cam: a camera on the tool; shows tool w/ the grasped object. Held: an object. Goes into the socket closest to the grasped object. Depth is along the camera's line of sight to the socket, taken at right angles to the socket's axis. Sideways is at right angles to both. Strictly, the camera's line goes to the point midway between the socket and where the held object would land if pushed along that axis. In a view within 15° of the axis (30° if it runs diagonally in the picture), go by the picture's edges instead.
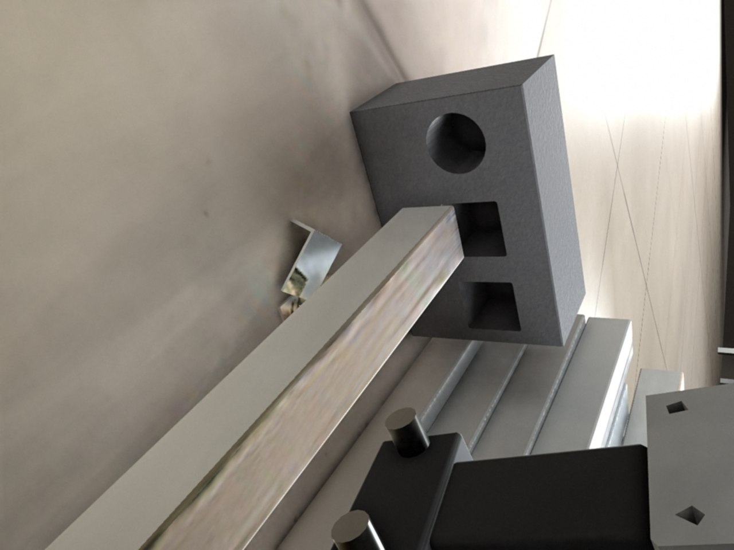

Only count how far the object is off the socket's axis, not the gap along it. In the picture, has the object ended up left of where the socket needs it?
Yes

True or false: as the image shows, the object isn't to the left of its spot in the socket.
False

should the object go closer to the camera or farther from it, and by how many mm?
farther from the camera, 2.1 mm

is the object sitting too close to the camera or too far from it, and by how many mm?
too close to the camera, 2.1 mm

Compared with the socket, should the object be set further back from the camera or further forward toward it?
Further back
